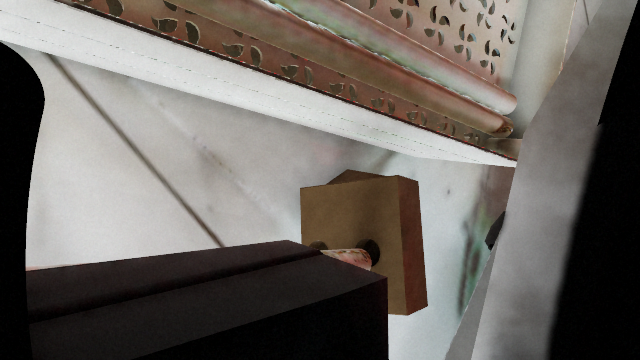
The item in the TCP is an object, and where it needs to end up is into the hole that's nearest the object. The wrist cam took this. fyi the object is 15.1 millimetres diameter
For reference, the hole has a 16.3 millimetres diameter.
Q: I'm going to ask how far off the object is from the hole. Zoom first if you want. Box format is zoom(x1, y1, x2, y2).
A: zoom(310, 210, 410, 310)
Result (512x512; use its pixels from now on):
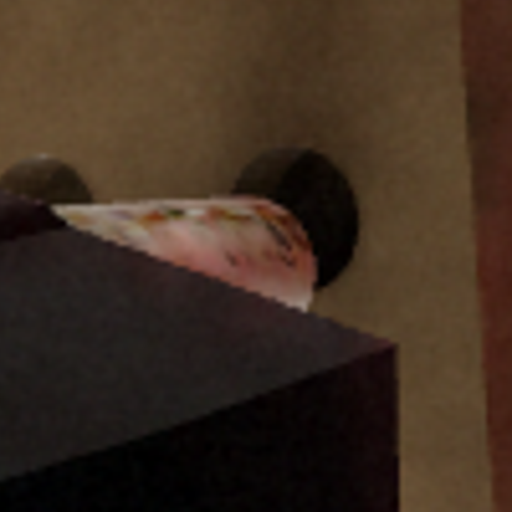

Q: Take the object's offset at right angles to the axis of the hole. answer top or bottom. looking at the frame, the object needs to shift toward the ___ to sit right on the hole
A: top

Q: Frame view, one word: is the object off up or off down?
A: down

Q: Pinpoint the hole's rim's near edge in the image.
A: (358, 212)

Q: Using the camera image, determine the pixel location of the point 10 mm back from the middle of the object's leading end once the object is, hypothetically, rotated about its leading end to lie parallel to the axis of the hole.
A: (207, 274)

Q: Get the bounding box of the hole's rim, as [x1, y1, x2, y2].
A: [227, 146, 358, 294]

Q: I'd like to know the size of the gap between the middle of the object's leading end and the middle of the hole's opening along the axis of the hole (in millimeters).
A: 7.5 mm

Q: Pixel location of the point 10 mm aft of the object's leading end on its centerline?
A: (209, 273)

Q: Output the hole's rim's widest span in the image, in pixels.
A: 150 px

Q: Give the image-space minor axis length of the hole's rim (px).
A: 131 px

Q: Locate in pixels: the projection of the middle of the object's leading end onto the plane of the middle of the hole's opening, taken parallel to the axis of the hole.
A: (285, 264)

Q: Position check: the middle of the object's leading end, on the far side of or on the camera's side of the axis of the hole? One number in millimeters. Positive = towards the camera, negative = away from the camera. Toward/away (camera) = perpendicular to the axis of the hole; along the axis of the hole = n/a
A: -1.5

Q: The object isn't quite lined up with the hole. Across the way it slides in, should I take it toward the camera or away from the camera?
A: toward

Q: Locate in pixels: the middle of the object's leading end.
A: (253, 268)

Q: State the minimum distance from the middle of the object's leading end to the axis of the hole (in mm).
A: 4.9 mm

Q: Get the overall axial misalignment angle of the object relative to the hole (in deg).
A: 1 deg
